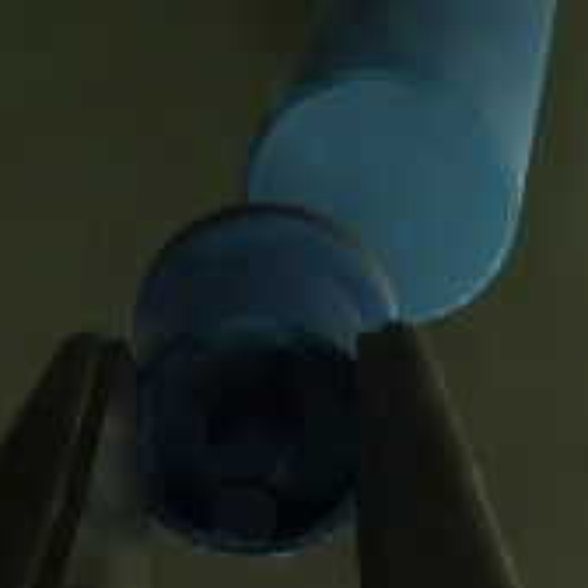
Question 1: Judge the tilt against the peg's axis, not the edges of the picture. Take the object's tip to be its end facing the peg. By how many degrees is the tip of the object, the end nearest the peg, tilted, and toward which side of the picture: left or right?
6° to the left
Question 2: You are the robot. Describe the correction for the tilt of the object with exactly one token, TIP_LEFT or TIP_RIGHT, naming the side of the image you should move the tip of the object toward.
TIP_RIGHT
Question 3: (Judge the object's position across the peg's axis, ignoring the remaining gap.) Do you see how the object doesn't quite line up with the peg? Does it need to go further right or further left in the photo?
It needs to go further right.
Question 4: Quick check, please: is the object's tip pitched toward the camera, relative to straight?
No
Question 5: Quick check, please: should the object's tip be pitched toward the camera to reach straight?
Yes
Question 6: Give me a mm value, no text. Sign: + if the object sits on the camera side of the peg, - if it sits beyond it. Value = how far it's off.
-5
